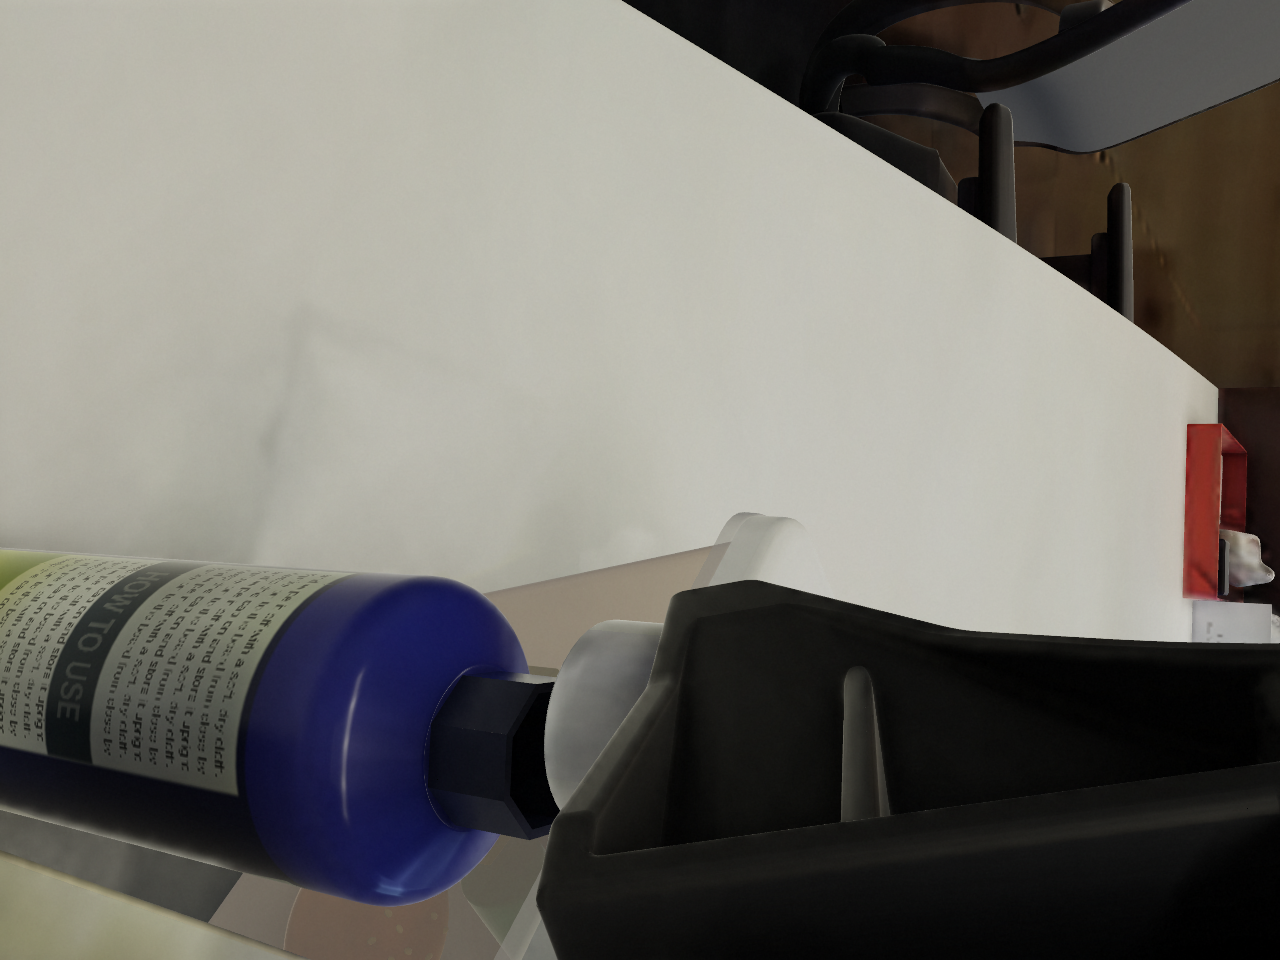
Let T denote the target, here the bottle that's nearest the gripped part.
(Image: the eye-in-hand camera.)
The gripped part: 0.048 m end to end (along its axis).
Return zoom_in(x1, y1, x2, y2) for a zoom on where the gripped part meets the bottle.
zoom_in(380, 460, 830, 910)
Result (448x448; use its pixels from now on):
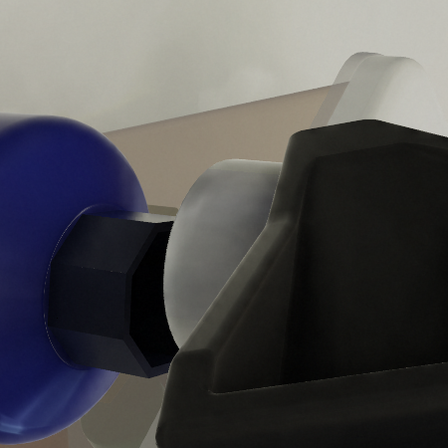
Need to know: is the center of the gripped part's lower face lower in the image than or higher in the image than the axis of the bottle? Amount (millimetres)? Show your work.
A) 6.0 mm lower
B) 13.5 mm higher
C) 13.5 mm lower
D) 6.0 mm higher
Leading end at [222, 261], bottle at [170, 297]
Gap along the axis ≈ 10.1 mm
Pushed straight on, it lands at [163, 253]
Its miss has a component of 42.0 px up in the image
Scale that way ≈ 7.03 px/mm
Offset = 42.0 / 7.03 = 6.0 mm
So: D
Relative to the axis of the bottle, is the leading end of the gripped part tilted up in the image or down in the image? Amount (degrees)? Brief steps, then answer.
Leading end at [222, 261]
10 mm back along its center line: [283, 270]
If it were straight, that would be at [283, 270]
The difference has a component of 0.3 px down in the image
At about 7.48 px/mm, that's 0.3 / 7.48 = 0.0 mm
Its back end leans asin(0.0 / 10) = 0° that way
So: 0°
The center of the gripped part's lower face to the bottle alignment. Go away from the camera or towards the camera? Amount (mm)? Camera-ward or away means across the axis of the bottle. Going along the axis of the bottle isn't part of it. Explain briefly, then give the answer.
Leading end at [222, 261], bottle at [170, 297]
Gap along the axis ≈ 10.1 mm
Pushed straight on, it lands at [163, 253]
Its miss has a component of 13.8 px towards the camera
Scale that way ≈ 3.94 px/mm
Offset = 13.8 / 3.94 = 3.5 mm
So: Away, 3.5 mm
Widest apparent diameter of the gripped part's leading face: 210 px
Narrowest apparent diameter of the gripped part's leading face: 109 px
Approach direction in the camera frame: [-0.85, -0.01, 0.53]
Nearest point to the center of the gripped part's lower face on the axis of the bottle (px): [229, 306]
